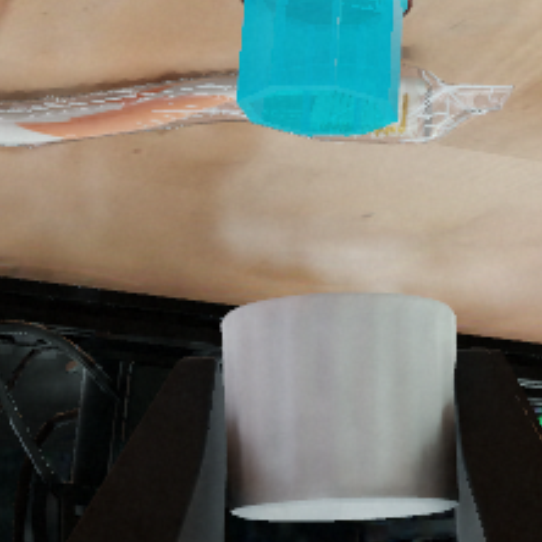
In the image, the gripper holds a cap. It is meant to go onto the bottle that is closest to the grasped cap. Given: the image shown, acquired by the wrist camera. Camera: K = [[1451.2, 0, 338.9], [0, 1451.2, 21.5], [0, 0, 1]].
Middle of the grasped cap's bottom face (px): (338,317)
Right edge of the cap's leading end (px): (454,313)
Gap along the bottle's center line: 24 mm
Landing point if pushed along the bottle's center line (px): (350,91)
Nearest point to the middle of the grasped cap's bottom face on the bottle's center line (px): (303,328)

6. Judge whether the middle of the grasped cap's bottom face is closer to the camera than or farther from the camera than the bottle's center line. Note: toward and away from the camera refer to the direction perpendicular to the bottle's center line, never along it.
Closer

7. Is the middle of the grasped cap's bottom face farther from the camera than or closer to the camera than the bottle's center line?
Closer

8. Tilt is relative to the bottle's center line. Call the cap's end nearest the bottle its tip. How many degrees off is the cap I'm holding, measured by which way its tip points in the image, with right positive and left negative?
-5.1°

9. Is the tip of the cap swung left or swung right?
It's swung left.

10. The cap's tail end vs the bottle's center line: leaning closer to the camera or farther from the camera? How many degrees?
1.0 degrees closer

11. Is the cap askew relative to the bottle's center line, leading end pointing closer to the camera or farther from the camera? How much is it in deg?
1.0 degrees farther
